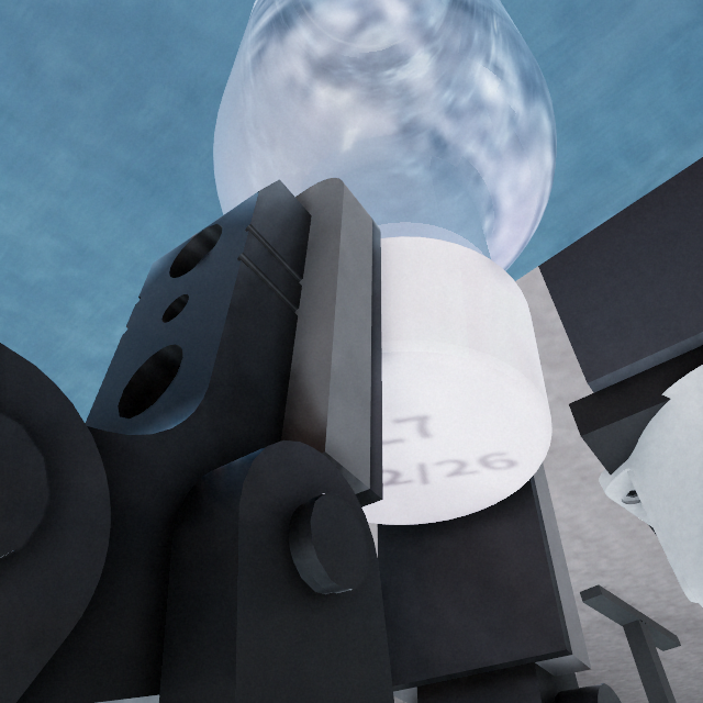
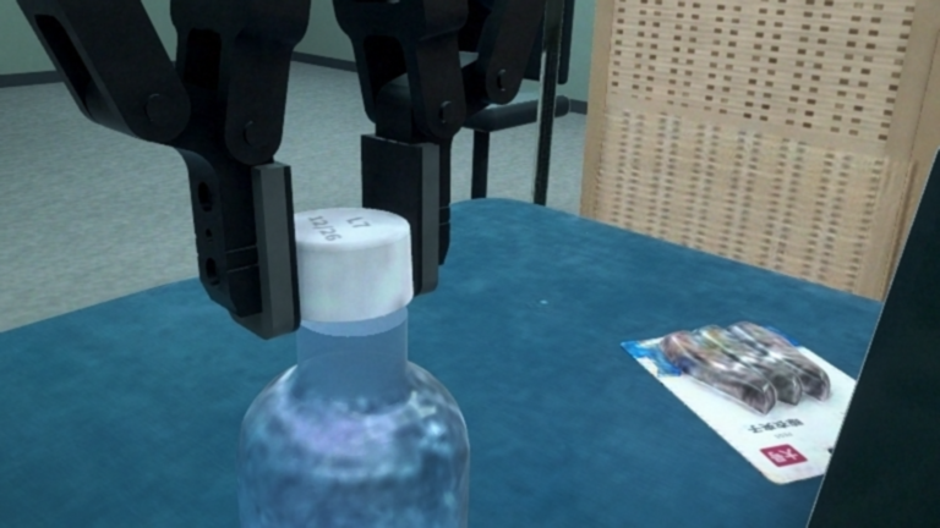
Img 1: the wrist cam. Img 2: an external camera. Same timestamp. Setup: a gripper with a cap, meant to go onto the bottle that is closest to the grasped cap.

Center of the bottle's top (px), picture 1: [397, 310]
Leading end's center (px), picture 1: [400, 341]
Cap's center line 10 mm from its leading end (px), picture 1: [403, 401]
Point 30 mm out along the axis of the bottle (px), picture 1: [424, 512]
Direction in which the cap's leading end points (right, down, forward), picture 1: [0.02, -0.71, 0.70]
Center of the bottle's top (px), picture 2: [351, 311]
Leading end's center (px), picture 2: [343, 296]
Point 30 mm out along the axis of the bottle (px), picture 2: [350, 188]
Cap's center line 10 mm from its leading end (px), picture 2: [341, 255]
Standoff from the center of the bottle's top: 4 mm
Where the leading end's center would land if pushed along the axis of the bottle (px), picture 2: [344, 312]
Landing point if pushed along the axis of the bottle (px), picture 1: [398, 320]
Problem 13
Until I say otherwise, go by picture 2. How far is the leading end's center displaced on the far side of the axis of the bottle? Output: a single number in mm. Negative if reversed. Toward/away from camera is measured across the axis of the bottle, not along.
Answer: 0
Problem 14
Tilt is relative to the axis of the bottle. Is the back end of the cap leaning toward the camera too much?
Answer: No
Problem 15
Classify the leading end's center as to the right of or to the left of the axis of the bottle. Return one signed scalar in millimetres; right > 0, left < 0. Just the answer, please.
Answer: -2
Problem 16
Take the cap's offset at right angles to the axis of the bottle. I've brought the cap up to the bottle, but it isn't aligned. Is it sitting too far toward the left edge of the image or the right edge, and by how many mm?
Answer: The left edge, 2 mm
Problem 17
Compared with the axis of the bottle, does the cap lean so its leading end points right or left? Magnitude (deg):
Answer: Right, 2 degrees
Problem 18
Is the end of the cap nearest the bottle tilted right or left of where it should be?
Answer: right
